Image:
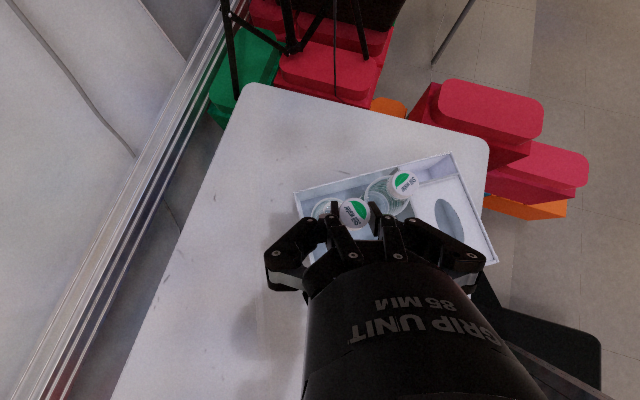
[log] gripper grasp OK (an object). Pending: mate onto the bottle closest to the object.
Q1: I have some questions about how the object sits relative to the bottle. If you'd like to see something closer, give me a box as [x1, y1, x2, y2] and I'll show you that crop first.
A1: [300, 160, 410, 270]
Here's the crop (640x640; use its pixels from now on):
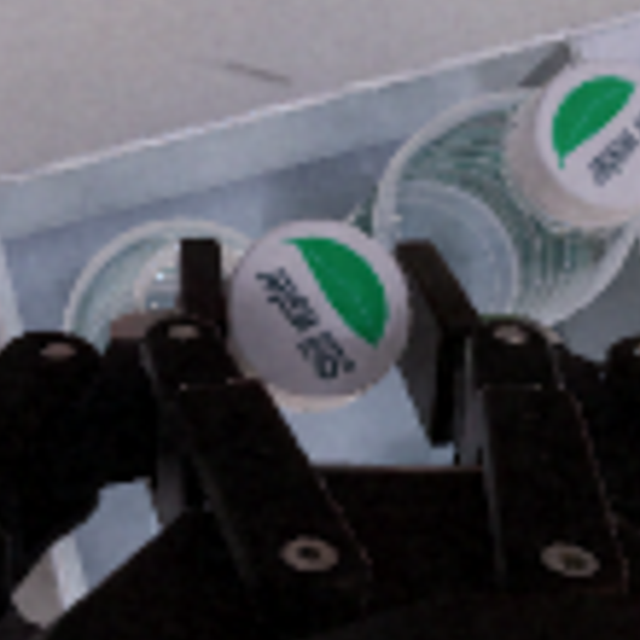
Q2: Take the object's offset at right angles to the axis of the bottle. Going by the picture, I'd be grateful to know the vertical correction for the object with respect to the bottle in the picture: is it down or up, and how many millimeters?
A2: Up, 6.1 mm
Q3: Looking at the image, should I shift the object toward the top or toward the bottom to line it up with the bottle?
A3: Shift it toward the top of the image.
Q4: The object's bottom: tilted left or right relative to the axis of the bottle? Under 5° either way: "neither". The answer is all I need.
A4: neither
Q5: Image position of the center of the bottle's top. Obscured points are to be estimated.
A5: x=197, y=299
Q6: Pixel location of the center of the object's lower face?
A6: x=306, y=322
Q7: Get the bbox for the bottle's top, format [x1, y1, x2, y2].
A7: [133, 236, 262, 364]
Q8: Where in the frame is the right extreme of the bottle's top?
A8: x=263, y=299
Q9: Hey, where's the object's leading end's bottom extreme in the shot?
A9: x=310, y=412
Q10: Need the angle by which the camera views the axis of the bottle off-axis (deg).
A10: 9°
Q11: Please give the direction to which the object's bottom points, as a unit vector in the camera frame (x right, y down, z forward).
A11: [0.02, 0.24, 0.97]
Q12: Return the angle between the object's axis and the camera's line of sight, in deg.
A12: 13°
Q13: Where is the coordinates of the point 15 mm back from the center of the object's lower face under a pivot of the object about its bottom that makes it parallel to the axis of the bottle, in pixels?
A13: x=319, y=311
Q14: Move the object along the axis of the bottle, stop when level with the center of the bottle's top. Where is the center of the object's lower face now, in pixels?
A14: x=295, y=330
